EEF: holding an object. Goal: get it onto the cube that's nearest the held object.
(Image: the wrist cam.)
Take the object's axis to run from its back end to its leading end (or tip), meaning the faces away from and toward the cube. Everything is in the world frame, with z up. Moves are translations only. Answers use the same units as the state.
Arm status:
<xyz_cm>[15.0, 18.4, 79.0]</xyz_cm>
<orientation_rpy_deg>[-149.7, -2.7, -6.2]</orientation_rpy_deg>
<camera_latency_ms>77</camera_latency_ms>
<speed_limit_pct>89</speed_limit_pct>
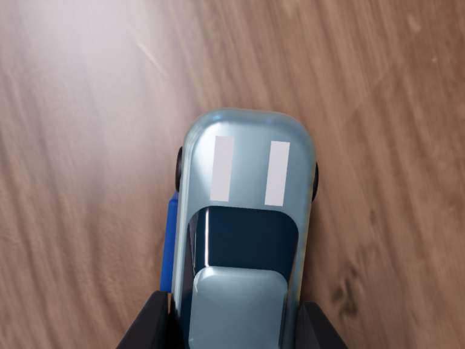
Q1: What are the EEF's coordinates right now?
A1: [15.0, 18.4, 79.0]

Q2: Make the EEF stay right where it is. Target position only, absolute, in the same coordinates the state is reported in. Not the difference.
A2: [15.0, 18.4, 79.0]
